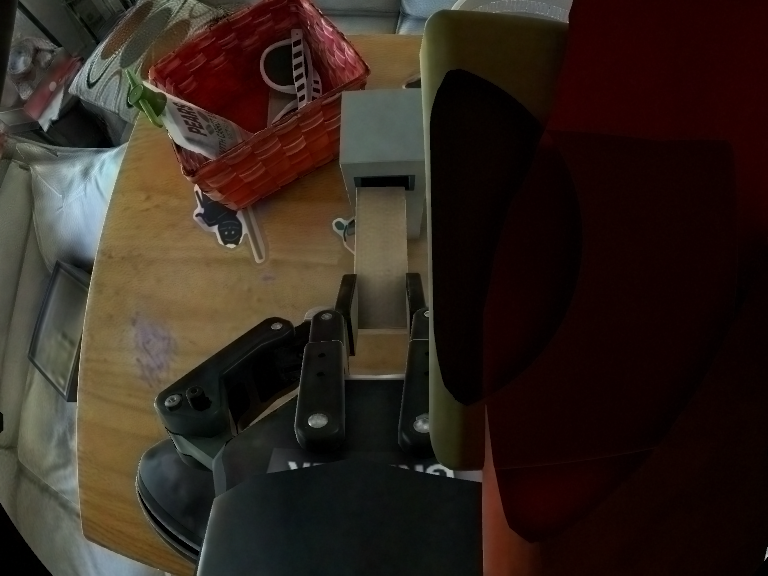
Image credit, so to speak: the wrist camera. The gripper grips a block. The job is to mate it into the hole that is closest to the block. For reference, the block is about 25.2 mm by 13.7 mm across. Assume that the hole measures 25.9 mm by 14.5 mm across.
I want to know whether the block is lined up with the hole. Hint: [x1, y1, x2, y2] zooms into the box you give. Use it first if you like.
[260, 130, 480, 350]
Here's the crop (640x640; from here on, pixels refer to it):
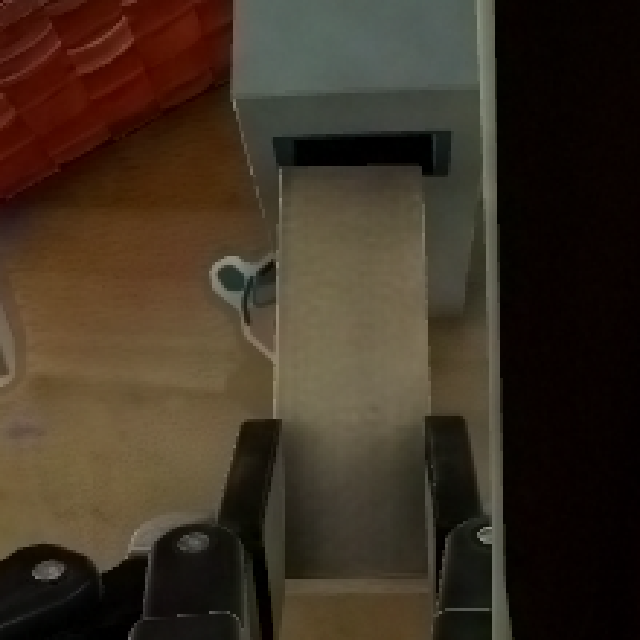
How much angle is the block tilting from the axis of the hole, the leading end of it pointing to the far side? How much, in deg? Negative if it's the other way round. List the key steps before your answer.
Leading end at (351,184)
50 mm back along its center line: (352,443)
If it were straight, that would be at (358,449)
The difference has a component of 5.4 px to the near side
At about 1.46 px/mm, that's 5.4 / 1.46 = 3.7 mm
Its tail end leans asin(3.7 / 50) = 4° that way, so its leading end points to the far side
=> +4
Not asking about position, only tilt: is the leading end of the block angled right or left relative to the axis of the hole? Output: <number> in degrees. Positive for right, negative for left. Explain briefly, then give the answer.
Leading end at (351,184)
50 mm back along its center line: (352,443)
If it were straight, that would be at (358,449)
The difference has a component of 5.6 px left
At about 5.98 px/mm, that's 5.6 / 5.98 = 0.9 mm
Its tail end leans asin(0.9 / 50) = 1° that way, so its leading end points right
=> +1
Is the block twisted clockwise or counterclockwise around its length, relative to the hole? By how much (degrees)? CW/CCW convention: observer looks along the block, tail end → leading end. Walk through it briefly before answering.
Across its leading end, its midline runs from (282,185) to (420,183)
Matched to the hole, that would run from (283,186) to (420,182)
So it's rolled about 2° clockwise
=> 2° clockwise
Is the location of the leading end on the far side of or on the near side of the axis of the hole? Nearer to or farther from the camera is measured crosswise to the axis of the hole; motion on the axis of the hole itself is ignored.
far side
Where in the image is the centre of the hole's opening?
(363,156)
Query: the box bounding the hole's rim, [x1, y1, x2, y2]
[287, 134, 436, 178]
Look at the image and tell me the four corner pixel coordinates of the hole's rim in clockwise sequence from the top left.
(287,140), (436,134), (434,173), (294,178)
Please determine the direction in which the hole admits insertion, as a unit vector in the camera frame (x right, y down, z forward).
[-0.03, -0.97, 0.23]
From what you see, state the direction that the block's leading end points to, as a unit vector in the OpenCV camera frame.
[-0.01, -0.95, 0.30]
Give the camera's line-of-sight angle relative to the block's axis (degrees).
58
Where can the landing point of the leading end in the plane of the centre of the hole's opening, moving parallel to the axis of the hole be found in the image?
(351,172)
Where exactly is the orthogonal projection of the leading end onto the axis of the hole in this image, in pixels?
(363,168)
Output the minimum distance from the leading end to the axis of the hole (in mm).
6.5
